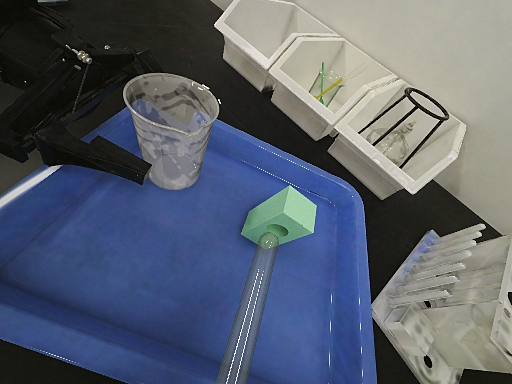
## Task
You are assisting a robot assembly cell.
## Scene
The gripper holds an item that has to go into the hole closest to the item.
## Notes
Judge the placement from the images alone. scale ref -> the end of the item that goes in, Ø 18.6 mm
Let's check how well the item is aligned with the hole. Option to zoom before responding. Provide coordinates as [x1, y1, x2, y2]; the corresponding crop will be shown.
[200, 210, 330, 340]
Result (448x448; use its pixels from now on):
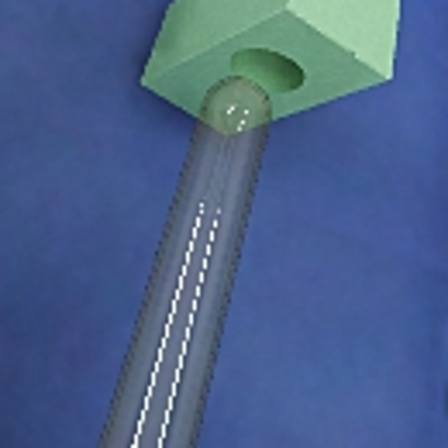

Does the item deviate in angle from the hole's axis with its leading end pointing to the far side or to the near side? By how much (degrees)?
0 degrees

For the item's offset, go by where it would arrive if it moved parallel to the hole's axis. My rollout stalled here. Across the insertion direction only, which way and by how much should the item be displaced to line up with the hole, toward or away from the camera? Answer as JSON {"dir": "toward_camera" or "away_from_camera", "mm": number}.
{"dir": "away_from_camera", "mm": 6.7}

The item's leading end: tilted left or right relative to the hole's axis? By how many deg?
0 degrees

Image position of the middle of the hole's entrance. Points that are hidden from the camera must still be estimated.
[266, 70]

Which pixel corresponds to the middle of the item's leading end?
[244, 82]

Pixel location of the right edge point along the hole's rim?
[304, 81]

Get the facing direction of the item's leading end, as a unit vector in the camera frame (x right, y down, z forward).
[0.27, -0.73, 0.63]

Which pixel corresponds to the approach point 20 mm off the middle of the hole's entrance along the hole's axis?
[251, 133]

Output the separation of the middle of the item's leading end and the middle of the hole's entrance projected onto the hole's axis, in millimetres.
9.4 mm

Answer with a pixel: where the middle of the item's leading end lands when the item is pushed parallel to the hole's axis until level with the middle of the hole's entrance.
[251, 53]
